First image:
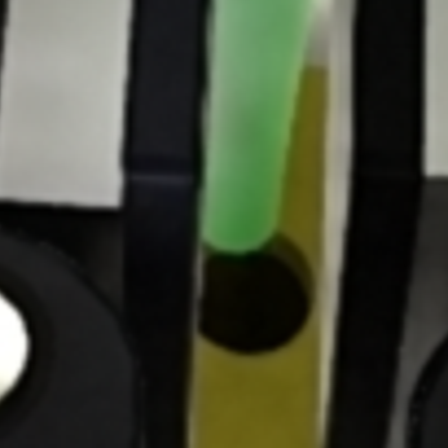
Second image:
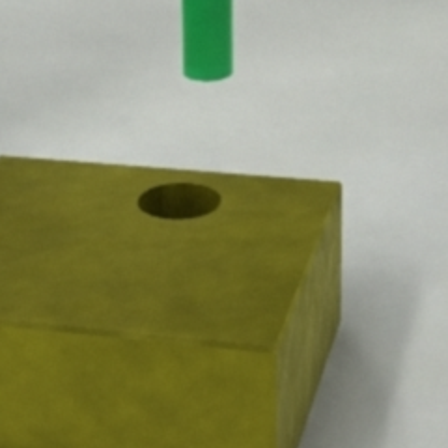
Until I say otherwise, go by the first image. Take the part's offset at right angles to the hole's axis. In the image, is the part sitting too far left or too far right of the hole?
Left

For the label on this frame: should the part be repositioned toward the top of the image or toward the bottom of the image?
Bottom

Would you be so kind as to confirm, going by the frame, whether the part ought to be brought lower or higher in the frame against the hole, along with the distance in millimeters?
Lower, 4.6 mm
